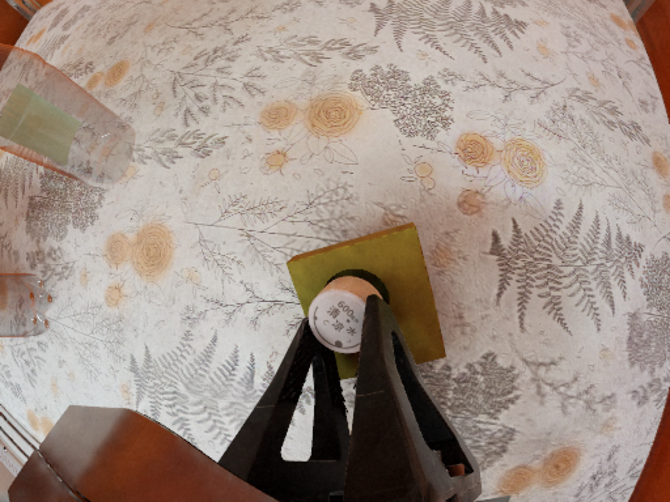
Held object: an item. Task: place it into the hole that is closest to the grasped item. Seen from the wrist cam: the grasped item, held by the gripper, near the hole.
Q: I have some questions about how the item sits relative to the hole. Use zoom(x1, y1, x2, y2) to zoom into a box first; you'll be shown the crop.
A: zoom(290, 250, 430, 390)
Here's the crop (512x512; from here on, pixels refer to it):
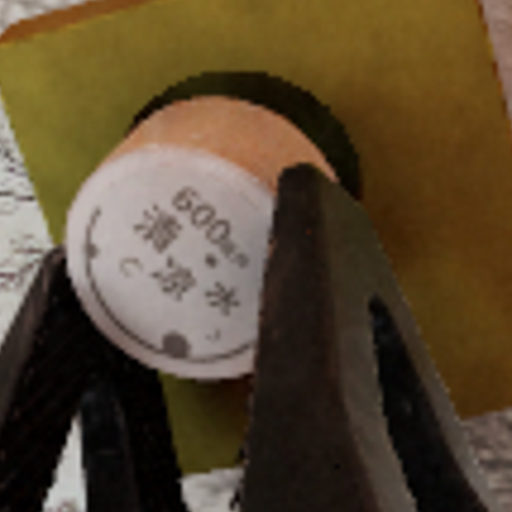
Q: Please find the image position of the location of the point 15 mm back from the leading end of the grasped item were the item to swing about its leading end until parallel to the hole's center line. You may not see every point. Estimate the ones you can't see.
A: [211, 268]
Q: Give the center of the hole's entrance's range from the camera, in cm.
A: 14.1 cm
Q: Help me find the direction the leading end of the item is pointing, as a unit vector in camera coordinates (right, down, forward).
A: [0.36, -0.24, 0.90]
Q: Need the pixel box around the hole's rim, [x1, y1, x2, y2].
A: [114, 69, 362, 300]
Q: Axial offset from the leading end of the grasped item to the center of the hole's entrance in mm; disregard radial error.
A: 3.9 mm
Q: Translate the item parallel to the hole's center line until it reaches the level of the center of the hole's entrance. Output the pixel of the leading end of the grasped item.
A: [228, 201]
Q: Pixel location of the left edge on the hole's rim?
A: [116, 160]
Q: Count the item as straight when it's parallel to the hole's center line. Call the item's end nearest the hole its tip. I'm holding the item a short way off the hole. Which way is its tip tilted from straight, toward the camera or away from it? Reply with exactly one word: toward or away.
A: toward
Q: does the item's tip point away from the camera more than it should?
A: no
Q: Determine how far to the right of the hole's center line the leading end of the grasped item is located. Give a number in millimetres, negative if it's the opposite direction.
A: -0.7
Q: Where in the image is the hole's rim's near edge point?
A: [265, 73]
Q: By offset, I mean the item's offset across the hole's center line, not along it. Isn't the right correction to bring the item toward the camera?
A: Yes
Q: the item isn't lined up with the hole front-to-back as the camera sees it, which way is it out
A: back, away from the camera
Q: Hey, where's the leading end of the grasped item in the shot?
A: [225, 214]
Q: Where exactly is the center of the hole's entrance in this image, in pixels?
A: [237, 189]
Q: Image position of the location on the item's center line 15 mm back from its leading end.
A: [181, 269]
